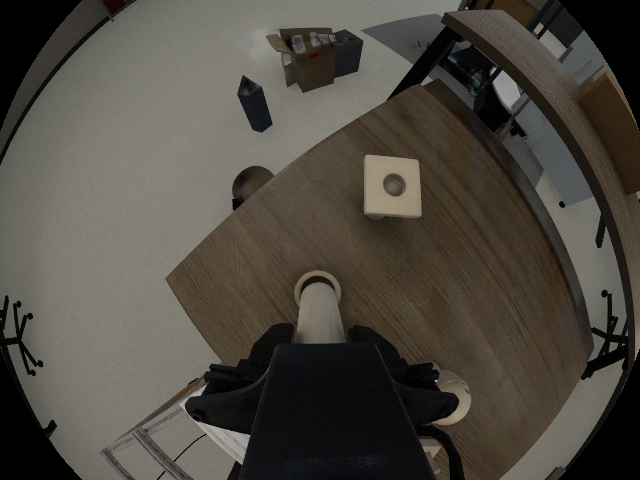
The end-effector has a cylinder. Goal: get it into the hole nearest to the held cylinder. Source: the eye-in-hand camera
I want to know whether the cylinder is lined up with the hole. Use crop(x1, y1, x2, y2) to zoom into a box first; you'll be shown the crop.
crop(250, 250, 360, 360)
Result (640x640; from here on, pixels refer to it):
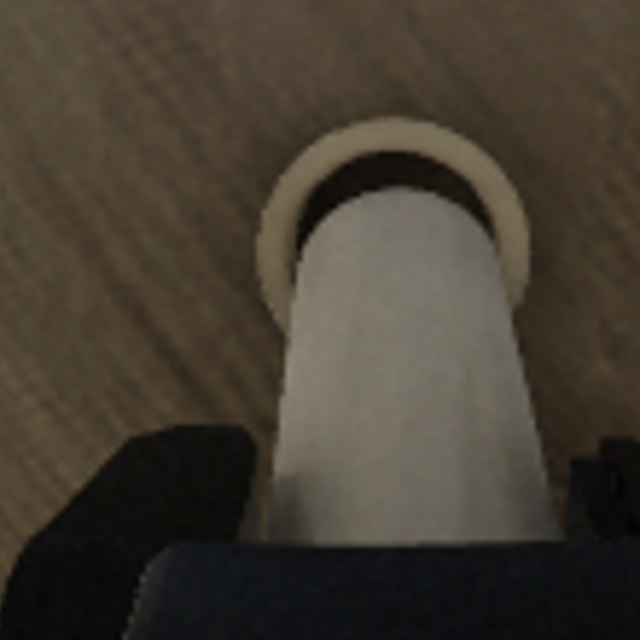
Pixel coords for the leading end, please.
[398, 282]
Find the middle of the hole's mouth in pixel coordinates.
[393, 255]
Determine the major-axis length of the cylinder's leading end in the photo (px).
203 px
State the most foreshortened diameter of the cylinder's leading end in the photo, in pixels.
182 px
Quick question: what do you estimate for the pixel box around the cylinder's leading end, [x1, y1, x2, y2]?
[297, 188, 499, 371]
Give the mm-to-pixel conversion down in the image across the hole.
6.6
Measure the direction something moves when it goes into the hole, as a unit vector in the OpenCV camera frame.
[0.00, 0.15, 0.99]
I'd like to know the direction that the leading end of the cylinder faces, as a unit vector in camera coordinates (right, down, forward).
[-0.05, -0.17, 0.98]
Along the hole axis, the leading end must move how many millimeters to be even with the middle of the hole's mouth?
Can't tell exactly from nearly end-on: about 0 to 14 mm. A look from the side would settle it.
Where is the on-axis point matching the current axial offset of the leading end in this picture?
[393, 259]
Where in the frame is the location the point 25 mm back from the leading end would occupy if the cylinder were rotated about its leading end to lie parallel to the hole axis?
[397, 303]
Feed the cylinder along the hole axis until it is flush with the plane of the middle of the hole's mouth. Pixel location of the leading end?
[398, 277]
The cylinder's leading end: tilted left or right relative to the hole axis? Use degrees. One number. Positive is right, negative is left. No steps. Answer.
-2.4
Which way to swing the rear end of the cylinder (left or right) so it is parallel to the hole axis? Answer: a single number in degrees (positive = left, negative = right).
2.4
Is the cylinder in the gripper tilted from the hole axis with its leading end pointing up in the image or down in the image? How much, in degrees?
Up, 18.1°
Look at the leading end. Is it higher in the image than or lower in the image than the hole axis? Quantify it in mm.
Lower, 3.4 mm
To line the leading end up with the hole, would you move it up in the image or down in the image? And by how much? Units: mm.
Up, 3.4 mm
